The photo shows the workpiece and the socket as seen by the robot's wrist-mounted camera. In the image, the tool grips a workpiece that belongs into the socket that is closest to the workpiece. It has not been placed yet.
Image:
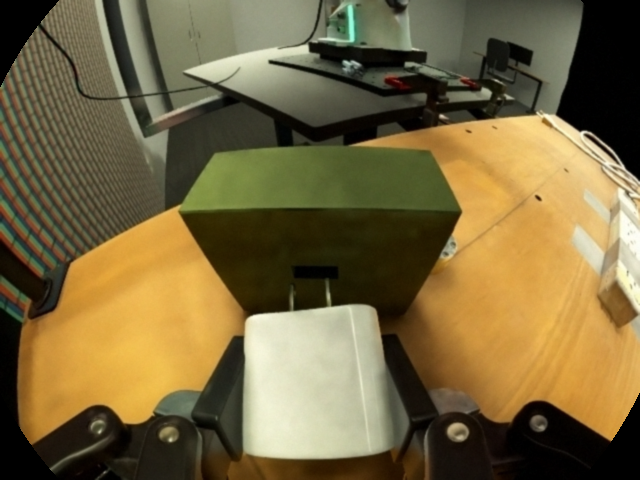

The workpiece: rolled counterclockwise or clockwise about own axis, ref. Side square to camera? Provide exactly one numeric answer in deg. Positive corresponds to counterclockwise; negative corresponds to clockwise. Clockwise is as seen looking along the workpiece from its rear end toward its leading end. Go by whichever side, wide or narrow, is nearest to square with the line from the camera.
9
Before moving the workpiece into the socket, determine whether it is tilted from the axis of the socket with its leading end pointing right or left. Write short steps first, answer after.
Leading end at x=310, y=282
50 mm back along its center line: x=318, y=426
If it were straight, that would be at x=298, y=426
The difference has a component of 19.8 px right
At about 3.44 px/mm, that's 19.8 / 3.44 = 5.8 mm
Its rear end leans asin(5.8 / 50) = 7° that way, so its leading end points left
So: Left
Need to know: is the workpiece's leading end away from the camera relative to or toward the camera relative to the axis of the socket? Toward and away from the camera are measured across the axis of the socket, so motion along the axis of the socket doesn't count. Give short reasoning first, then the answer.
Leading end at x=310, y=282, socket at x=315, y=272
Gap along the axis ≈ 1.6 mm
Pushed straight in, it lands at x=310, y=278
Its miss has a component of 6.6 px away from the camera
Scale that way ≈ 1.43 px/mm
Offset = 6.6 / 1.43 = 4.6 mm
So: Away
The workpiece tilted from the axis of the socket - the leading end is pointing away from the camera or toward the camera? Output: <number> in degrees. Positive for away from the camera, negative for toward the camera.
-1
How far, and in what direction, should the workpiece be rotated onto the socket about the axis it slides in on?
6 degrees clockwise
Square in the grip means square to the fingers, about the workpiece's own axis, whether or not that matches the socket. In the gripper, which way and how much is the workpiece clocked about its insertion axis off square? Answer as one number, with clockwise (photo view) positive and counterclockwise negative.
-8°
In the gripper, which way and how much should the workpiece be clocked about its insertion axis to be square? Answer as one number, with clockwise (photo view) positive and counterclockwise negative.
8°
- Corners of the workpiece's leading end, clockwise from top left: x=289, y=281, x=328, y=276, x=330, y=283, x=293, y=288
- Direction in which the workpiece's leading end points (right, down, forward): [-0.06, -0.78, 0.62]
